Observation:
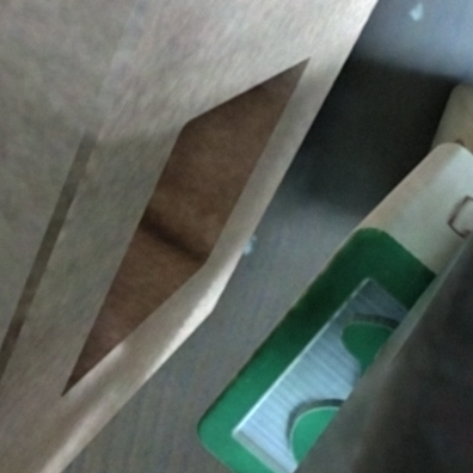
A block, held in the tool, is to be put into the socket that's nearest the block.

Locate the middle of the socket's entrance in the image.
(197, 211)
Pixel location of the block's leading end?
(327, 270)
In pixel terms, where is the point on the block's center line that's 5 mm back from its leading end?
(364, 301)
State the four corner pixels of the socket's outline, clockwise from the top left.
(184, 122), (312, 55), (205, 263), (58, 400)
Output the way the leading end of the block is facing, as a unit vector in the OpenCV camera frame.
[-0.76, -0.65, 0.00]
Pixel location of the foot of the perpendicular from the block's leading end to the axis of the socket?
(317, 285)
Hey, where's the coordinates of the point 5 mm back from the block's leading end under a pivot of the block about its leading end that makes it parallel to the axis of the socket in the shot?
(368, 295)
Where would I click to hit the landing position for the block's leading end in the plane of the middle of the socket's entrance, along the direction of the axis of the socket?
(211, 197)
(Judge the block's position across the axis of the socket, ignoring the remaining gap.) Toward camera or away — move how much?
1.8 mm toward the camera.
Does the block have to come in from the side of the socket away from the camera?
Yes
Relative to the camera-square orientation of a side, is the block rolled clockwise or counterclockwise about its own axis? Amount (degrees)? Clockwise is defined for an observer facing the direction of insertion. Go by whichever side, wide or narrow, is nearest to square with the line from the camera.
counterclockwise, 31.7 degrees
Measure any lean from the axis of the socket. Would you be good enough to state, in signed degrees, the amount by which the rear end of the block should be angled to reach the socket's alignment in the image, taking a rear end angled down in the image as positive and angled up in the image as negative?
-8.6°
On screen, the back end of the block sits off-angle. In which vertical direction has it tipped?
Down
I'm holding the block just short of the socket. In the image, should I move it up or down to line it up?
down
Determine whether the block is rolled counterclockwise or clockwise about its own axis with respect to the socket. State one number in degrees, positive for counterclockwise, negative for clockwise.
1.1
